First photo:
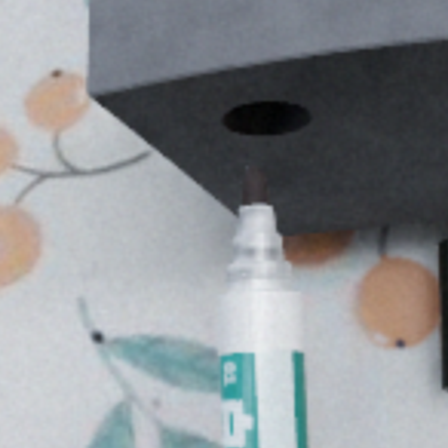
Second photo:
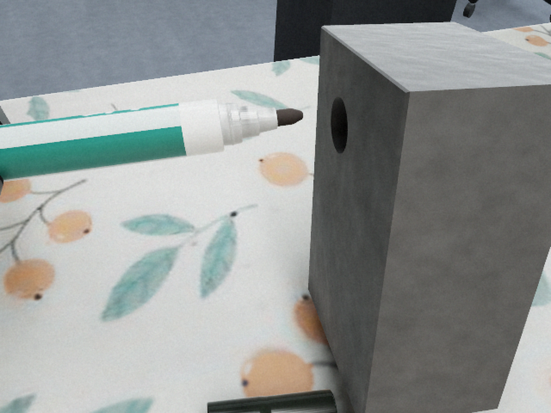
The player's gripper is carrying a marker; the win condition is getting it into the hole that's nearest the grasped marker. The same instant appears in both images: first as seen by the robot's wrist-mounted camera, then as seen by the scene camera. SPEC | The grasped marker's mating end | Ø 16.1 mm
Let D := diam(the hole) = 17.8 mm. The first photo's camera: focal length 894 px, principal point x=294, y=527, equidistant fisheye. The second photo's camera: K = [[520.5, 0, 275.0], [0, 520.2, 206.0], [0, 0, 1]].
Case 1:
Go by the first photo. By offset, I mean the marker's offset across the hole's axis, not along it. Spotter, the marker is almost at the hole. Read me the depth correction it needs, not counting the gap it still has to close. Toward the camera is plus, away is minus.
-3 mm
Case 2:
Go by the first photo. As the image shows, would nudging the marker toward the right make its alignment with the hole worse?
No
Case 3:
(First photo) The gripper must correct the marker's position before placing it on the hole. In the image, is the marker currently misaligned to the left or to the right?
To the left
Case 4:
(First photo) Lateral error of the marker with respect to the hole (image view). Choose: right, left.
Left
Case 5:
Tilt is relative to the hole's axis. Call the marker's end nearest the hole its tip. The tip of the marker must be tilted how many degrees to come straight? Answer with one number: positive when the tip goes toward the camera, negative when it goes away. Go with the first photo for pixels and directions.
-5°
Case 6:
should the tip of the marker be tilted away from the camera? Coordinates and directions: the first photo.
yes
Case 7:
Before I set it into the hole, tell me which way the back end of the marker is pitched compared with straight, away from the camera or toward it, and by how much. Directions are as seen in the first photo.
Away from the camera by 5°
